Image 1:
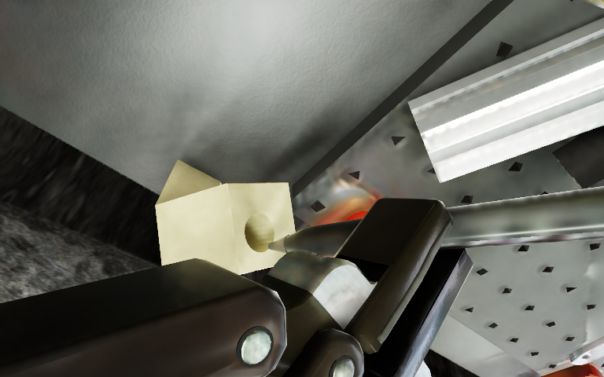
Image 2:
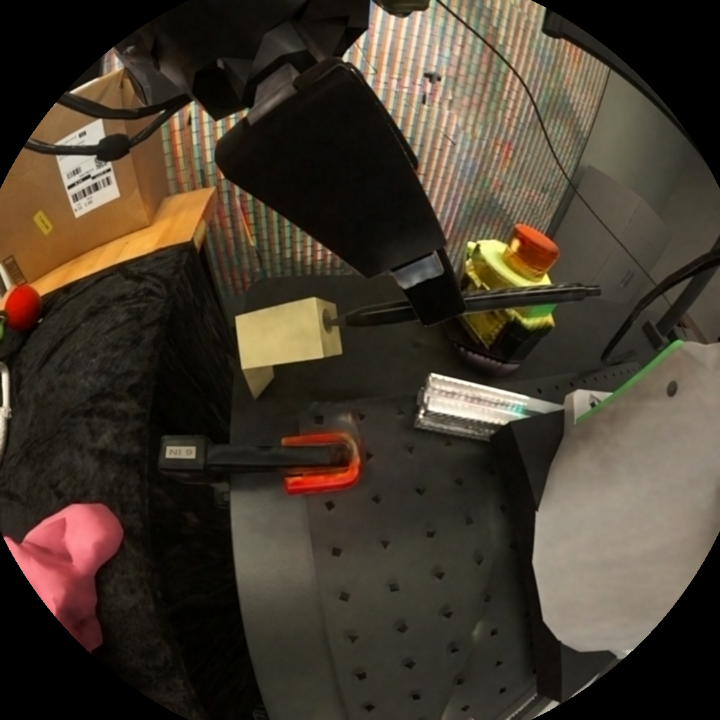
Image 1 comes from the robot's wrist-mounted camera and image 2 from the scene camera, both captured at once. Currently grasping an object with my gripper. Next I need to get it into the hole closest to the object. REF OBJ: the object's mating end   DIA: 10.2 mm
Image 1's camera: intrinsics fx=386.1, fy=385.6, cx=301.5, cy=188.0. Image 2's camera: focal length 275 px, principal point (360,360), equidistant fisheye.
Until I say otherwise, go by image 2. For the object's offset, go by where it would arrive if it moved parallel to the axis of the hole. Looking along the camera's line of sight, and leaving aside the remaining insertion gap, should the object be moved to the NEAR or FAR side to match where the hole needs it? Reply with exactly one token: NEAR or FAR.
FAR
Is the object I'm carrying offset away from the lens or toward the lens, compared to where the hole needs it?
It's offset toward the lens.
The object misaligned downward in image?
Yes
